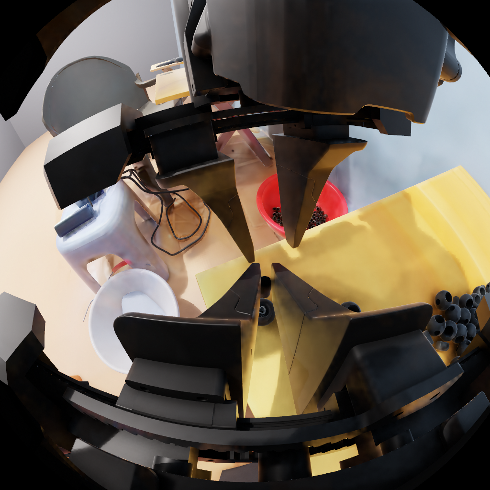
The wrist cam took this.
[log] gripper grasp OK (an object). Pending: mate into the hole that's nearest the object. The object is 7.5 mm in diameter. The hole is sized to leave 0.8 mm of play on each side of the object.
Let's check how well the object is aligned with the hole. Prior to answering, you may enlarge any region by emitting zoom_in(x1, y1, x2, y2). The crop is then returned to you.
zoom_in(210, 230, 310, 330)
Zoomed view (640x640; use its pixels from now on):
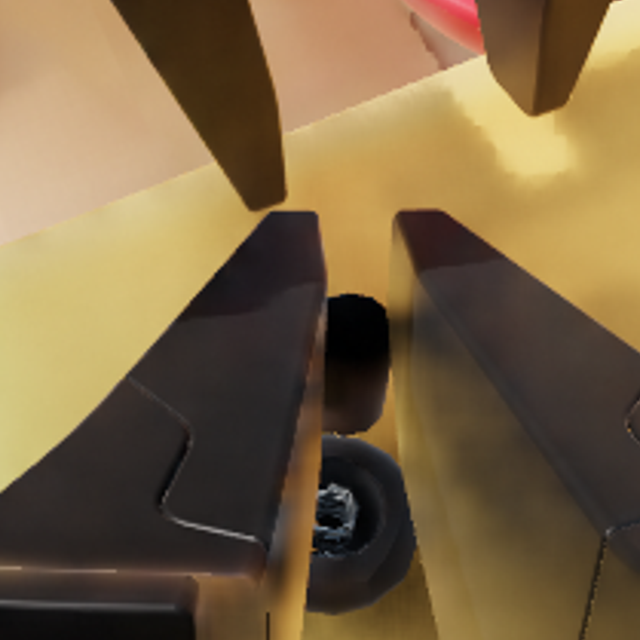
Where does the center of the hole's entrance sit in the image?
[333, 507]
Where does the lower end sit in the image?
[343, 403]
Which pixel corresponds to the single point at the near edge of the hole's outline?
[325, 554]
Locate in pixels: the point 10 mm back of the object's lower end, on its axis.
[350, 343]
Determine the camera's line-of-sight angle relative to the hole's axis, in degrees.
14
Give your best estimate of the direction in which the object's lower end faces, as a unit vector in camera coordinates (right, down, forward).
[0.01, 0.70, 0.71]
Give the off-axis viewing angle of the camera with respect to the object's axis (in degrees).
31
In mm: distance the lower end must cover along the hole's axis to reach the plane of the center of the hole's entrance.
Hard to tell when looking along the axis: about 0 to 8 mm. A side view would help.
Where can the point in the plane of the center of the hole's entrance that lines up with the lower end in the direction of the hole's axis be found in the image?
[341, 413]
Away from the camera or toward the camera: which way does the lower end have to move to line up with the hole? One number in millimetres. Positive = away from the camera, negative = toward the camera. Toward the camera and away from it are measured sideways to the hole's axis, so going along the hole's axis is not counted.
-9.2
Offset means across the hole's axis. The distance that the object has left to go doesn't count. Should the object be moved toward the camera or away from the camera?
toward the camera
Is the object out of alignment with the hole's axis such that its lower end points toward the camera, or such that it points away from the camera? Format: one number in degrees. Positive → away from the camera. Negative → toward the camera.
-13
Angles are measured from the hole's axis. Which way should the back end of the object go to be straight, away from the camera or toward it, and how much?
Toward the camera, 13 degrees.
